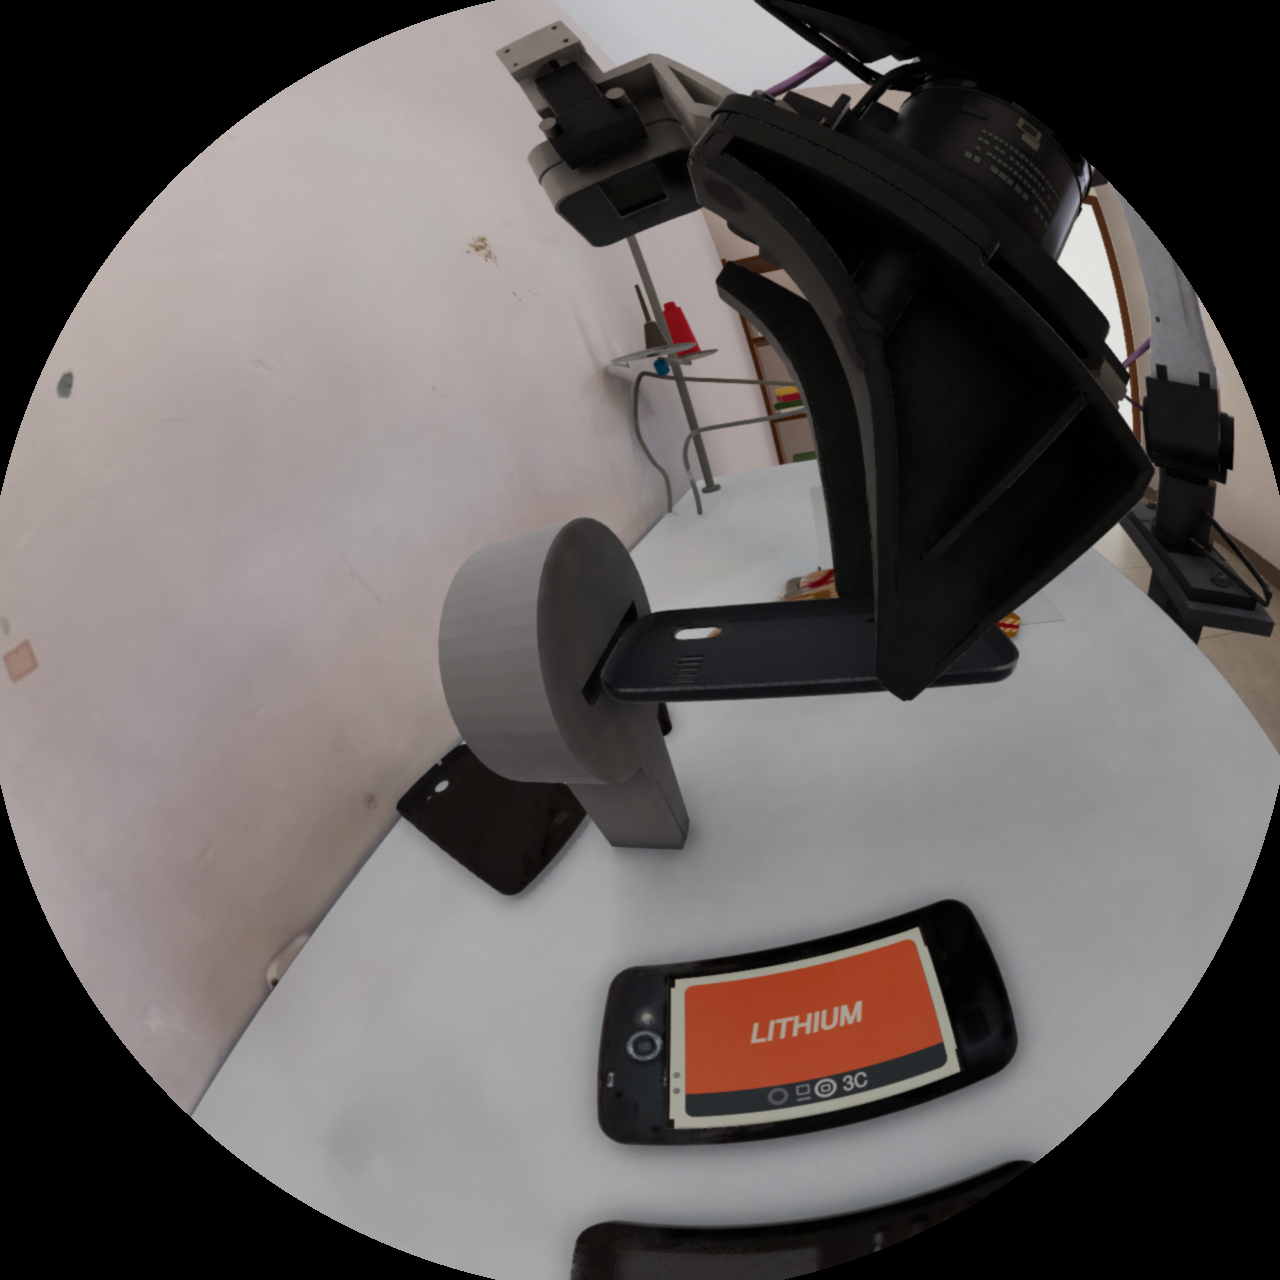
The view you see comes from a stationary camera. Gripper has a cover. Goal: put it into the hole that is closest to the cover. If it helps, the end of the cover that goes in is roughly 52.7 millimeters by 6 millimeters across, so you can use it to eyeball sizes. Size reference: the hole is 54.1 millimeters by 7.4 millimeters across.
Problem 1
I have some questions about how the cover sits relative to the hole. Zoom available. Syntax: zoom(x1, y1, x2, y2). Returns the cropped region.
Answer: zoom(530, 320, 1220, 1010)
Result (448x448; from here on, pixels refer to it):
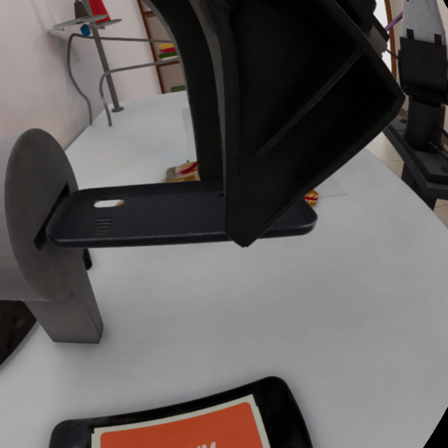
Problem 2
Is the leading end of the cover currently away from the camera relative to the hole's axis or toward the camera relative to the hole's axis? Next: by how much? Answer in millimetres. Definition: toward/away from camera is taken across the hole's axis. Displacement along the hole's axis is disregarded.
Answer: Toward, 0.6 mm
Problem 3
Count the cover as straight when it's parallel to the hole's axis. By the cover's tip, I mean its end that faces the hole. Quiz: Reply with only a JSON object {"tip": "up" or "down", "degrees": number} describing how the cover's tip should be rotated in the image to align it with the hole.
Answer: {"tip": "down", "degrees": 4}
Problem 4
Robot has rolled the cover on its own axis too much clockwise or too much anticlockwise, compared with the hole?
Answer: clockwise
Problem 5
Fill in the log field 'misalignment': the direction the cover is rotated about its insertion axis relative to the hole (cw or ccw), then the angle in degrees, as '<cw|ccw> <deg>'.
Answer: cw 5
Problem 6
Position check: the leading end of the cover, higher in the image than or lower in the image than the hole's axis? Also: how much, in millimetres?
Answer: Lower, 1.5 mm
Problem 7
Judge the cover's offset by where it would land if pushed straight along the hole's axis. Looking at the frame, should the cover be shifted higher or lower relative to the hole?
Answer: Higher
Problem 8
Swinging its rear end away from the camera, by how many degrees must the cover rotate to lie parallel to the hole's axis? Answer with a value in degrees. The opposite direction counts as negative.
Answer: -4
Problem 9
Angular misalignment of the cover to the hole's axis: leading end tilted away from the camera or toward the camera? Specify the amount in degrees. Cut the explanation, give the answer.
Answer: Toward, 4 deg
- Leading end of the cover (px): (56, 216)
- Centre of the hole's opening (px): (55, 213)
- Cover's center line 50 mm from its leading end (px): (161, 210)
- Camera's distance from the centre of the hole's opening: 14.4 cm
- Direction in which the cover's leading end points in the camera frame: [-0.95, 0.06, 0.29]
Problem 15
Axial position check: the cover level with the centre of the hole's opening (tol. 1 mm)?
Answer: Yes
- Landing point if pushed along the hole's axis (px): (55, 216)
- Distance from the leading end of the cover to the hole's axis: 1.6 mm
